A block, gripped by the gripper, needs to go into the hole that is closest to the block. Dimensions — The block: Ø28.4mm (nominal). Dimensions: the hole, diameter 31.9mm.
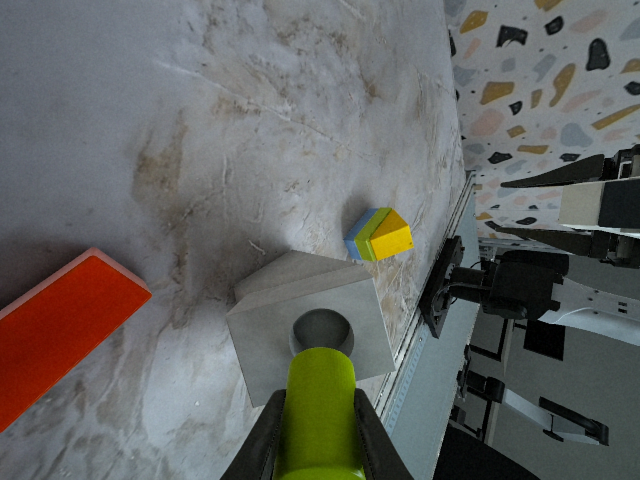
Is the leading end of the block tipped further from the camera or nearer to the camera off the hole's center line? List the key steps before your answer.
Leading end at (321, 368)
30 mm back along its center line: (320, 457)
If it were straight, that would be at (322, 431)
The difference has a component of 31.3 px further from the camera
At about 2.99 px/mm, that's 31.3 / 2.99 = 10.5 mm
Its tail end leans asin(10.5 / 30) = 20° that way, so its leading end points nearer to the camera
=> nearer

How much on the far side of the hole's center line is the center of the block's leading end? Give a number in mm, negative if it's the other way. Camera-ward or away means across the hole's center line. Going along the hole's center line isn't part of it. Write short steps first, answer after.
Leading end at (321, 368), hole at (321, 340)
Gap along the axis ≈ 11.1 mm
Pushed straight in, it lands at (321, 354)
Its miss has a component of 14.1 px further from the camera
Scale that way ≈ 1.97 px/mm
Offset = 14.1 / 1.97 = 7.2 mm
=> 7.2

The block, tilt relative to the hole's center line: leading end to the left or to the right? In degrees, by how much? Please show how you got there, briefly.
Leading end at (321, 368)
30 mm back along its center line: (320, 457)
If it were straight, that would be at (322, 431)
The difference has a component of 2.3 px to the left
At about 3.2 px/mm, that's 2.3 / 3.2 = 0.7 mm
Its tail end leans asin(0.7 / 30) = 1° that way, so its leading end points to the right
=> right, 1 deg

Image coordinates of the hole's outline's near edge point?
(321, 308)

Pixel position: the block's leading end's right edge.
(353, 368)
